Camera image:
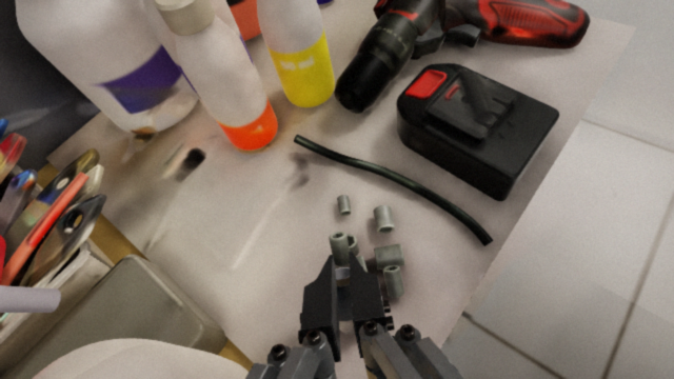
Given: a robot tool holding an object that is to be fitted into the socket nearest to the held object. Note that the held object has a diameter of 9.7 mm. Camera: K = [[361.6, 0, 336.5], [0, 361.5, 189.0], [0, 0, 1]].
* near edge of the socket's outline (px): (342, 279)
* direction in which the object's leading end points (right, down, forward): [0.18, 0.93, 0.31]
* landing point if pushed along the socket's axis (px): (345, 274)
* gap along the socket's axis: 7.9 mm
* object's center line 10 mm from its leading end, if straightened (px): (339, 245)
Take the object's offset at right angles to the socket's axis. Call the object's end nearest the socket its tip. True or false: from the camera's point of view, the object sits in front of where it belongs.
True
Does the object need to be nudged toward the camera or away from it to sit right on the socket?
Away from it
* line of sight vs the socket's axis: 62°
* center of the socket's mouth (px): (340, 273)
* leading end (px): (342, 262)
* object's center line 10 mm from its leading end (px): (339, 245)
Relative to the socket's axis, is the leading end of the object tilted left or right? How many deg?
left, 1°
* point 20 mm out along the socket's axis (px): (333, 241)
